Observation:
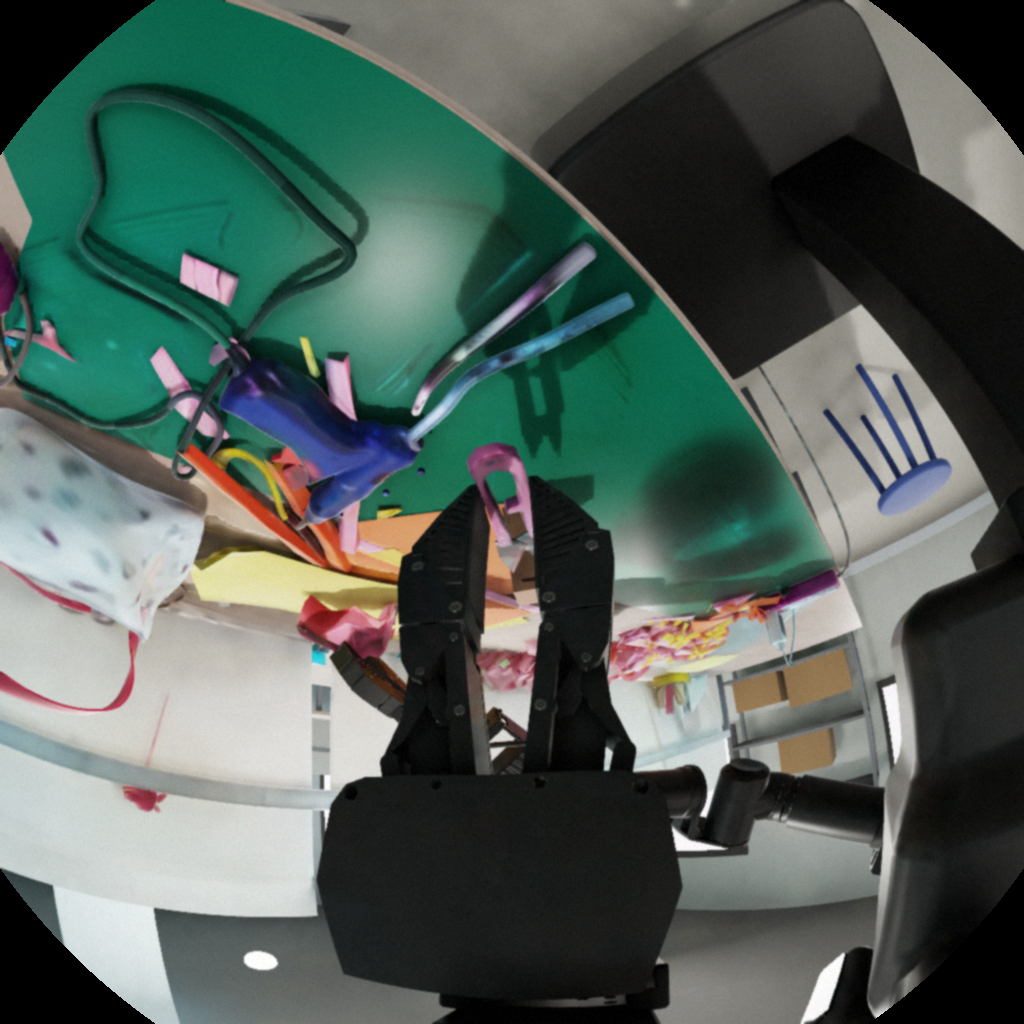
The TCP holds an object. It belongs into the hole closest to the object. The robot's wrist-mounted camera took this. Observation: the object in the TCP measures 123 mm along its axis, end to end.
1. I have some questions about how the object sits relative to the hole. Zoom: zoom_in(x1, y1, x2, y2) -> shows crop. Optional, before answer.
zoom_in(470, 480, 600, 610)
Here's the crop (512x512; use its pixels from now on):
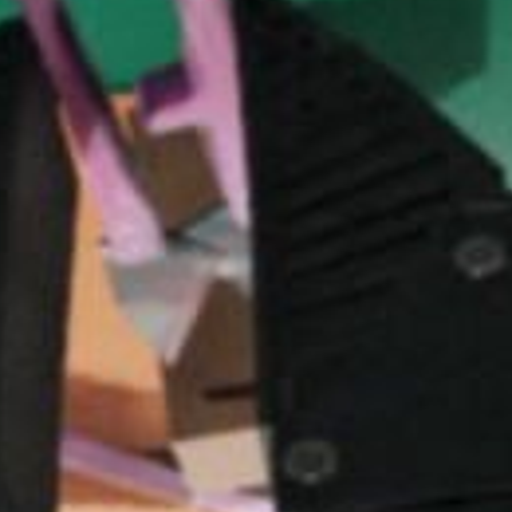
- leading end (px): (225, 343)
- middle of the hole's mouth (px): (280, 386)
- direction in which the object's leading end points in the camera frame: [0.17, 0.50, 0.85]
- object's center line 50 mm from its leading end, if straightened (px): (178, 204)
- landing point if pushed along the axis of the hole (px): (244, 398)
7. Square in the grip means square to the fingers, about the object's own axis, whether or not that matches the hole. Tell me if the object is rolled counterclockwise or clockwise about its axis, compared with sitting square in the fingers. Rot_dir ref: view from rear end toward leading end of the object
counterclockwise
